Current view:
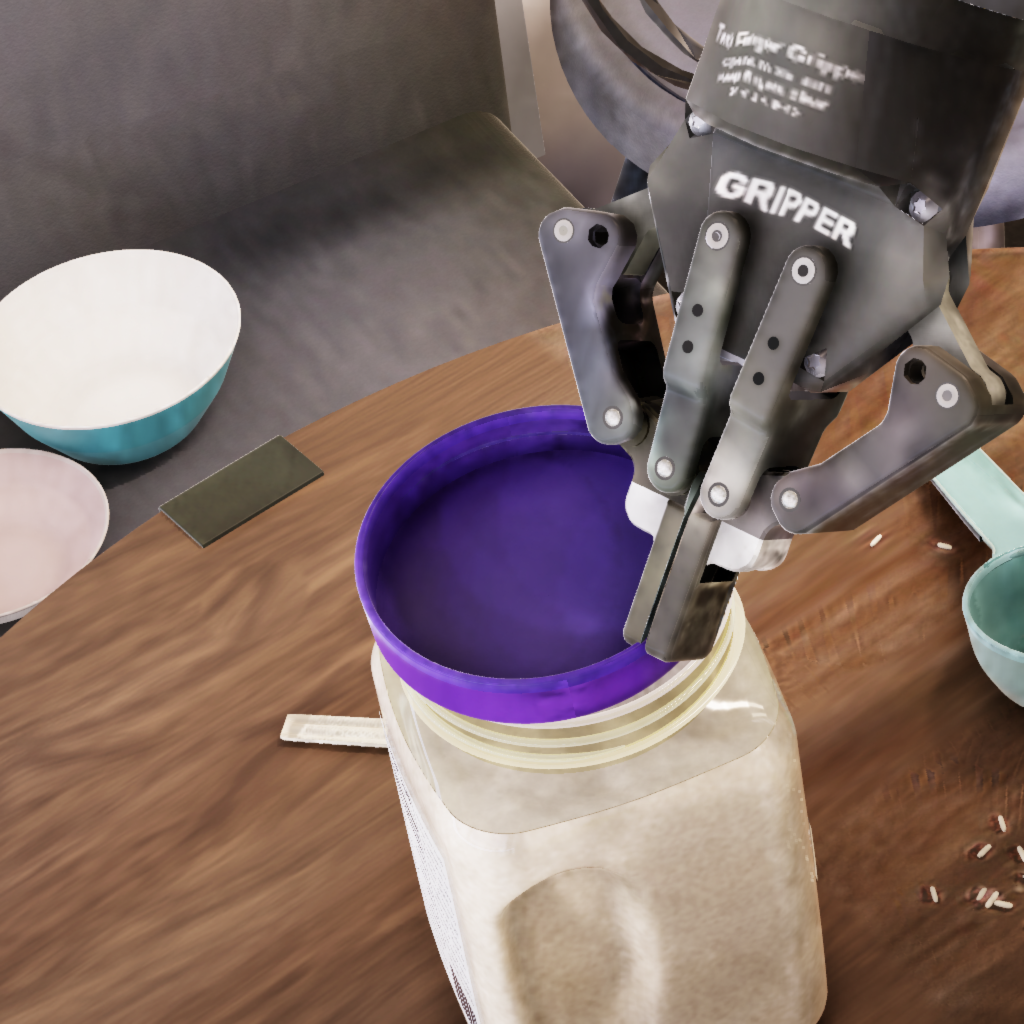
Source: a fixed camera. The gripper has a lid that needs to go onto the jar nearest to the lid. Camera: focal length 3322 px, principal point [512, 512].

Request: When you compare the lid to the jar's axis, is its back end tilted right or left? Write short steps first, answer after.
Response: Bottom at [545, 583]
10 mm back along its center line: [539, 557]
If it were straight, that would be at [540, 555]
The difference has a component of 1.4 px left
At about 3.97 px/mm, that's 1.4 / 3.97 = 0.4 mm
Its back end leans asin(0.4 / 10) = 2° that way, so its bottom points right
Answer: Left
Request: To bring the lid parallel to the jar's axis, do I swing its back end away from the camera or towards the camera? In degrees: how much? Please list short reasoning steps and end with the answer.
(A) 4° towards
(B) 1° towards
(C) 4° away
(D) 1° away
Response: If it were straight, the lid would be seen about 46° from end-on
It's seen about 42° from end-on
Its back end leans 46 - 42 = 4° towards the camera, so its bottom points away from the camera
Answer: C
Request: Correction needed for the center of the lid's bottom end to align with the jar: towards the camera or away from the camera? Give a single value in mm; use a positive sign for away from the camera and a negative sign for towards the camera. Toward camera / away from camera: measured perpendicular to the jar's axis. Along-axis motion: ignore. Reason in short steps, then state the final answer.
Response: Bottom at [545, 583], jar at [562, 598]
Gap along the axis ≈ 13.8 mm
Pushed straight on, it lands at [552, 621]
Its miss has a component of 21.2 px towards the camera
Scale that way ≈ 2.72 px/mm
Offset = 21.2 / 2.72 = 7.8 mm
Answer: 7.8
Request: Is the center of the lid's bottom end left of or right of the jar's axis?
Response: Left
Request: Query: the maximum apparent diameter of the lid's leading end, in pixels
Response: 359 px
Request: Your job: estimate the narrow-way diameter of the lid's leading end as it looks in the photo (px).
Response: 270 px
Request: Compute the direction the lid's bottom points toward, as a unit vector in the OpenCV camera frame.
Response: [0.16, 0.67, 0.72]
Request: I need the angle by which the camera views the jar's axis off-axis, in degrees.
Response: 46°
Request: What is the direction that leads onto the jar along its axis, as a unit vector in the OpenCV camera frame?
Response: [0.14, 0.72, 0.68]
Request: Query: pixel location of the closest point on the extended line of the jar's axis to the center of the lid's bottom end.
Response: [555, 560]
